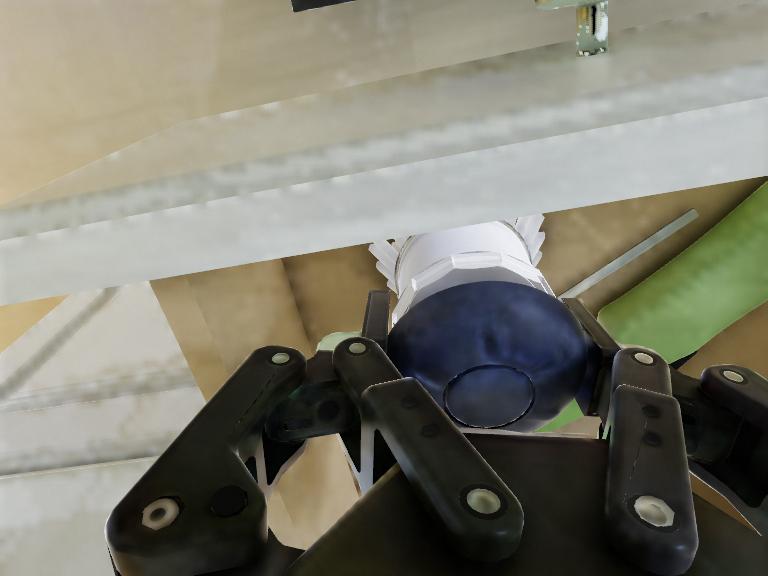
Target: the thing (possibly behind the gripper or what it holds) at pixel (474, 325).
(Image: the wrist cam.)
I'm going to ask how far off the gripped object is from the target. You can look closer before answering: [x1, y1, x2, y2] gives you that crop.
[280, 200, 630, 550]
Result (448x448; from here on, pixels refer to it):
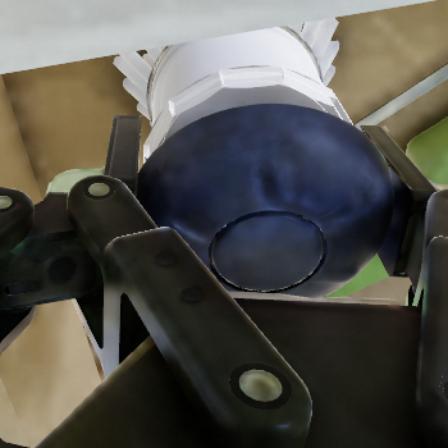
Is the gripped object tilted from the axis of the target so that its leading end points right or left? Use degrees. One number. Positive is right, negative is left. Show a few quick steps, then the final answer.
Leading end at [258, 209]
10 mm back along its center line: [264, 241]
If it were straight, that would be at [264, 237]
The difference has a component of 1.0 px left
At about 4.7 px/mm, that's 1.0 / 4.7 = 0.2 mm
Its back end leans asin(0.2 / 10) = 1° that way, so its leading end points right
So: +1
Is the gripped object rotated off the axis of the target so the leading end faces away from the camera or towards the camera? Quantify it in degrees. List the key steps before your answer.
Leading end at [258, 209]
10 mm back along its center line: [264, 241]
If it were straight, that would be at [264, 237]
The difference has a component of 4.1 px away from the camera
At about 3.64 px/mm, that's 4.1 / 3.64 = 1.1 mm
Its back end leans asin(1.1 / 10) = 6° that way, so its leading end points towards the camera
So: Towards, 6 degrees
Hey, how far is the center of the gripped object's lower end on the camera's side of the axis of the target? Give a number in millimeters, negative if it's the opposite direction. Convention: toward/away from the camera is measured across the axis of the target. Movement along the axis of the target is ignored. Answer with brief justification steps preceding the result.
Leading end at [258, 209], target at [249, 160]
Gap along the axis ≈ 15.3 mm
Pushed straight on, it lands at [249, 172]
Its miss has a component of 11.3 px away from the camera
Scale that way ≈ 3.36 px/mm
Offset = 11.3 / 3.36 = 3.4 mm
So: -3.4
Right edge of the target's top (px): [356, 137]
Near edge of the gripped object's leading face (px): [233, 105]
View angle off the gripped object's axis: 44 degrees
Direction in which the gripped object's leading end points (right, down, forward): [0.02, -0.57, 0.82]
